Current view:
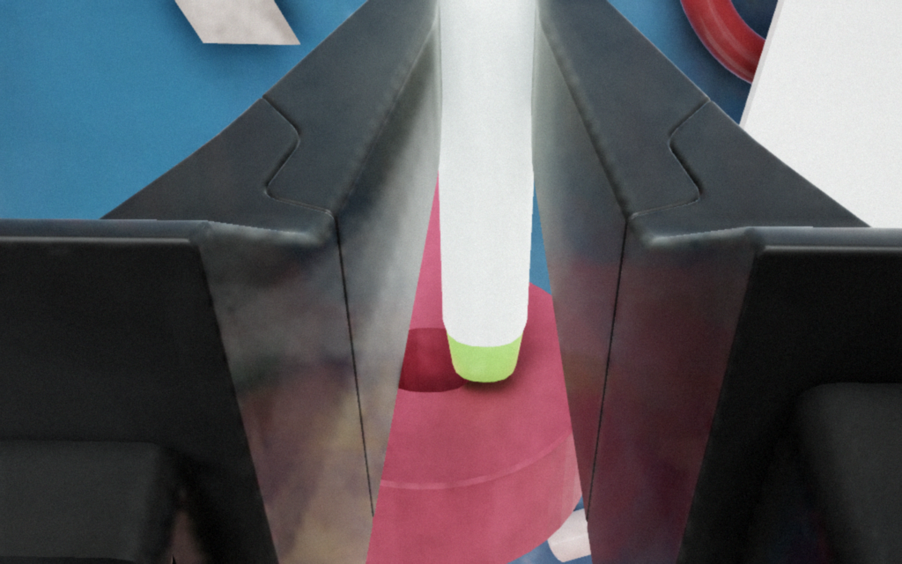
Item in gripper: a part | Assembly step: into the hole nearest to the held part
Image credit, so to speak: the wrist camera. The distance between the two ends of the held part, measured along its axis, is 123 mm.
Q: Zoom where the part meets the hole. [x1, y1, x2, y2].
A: [290, 110, 710, 530]
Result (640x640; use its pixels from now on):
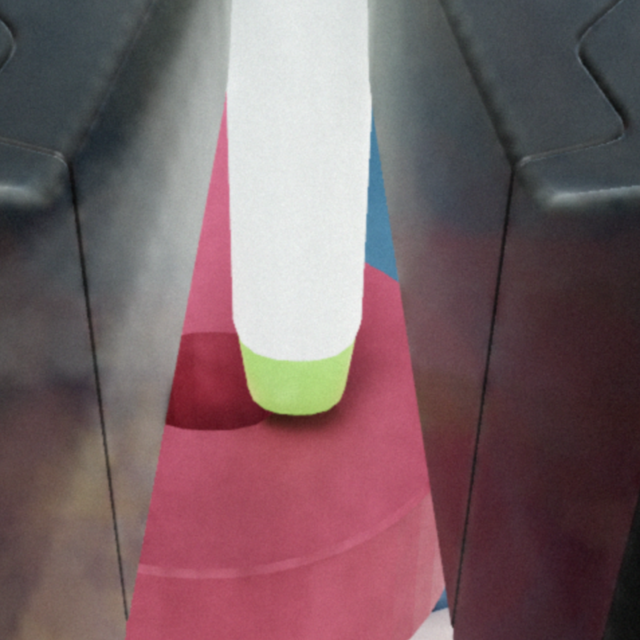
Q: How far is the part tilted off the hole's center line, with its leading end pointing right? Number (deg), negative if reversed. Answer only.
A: 0.2
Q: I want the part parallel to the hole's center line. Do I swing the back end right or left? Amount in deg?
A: 0.2° right
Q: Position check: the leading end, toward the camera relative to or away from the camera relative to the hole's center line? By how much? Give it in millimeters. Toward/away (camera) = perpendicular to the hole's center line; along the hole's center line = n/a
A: 4.0 mm toward
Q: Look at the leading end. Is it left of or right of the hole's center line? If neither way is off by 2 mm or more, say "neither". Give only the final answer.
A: Right
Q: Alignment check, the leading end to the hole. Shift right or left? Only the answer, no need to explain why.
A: Left
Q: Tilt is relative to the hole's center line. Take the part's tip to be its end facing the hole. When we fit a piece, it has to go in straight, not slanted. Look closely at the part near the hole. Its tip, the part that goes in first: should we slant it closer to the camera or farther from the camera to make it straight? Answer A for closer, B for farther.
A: A
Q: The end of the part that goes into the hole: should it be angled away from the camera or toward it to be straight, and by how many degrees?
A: Toward the camera, 8.7°
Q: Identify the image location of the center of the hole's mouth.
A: (212, 379)
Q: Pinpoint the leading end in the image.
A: (296, 383)
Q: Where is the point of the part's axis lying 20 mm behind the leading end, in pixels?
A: (297, 234)
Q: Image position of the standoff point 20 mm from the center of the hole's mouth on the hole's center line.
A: (206, 213)
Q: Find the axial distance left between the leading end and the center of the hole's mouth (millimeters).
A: 3.0
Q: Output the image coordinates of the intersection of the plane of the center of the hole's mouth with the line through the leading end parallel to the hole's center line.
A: (296, 406)
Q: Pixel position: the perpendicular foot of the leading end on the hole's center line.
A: (211, 356)
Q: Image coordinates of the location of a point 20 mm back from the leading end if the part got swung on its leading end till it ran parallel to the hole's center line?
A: (297, 211)
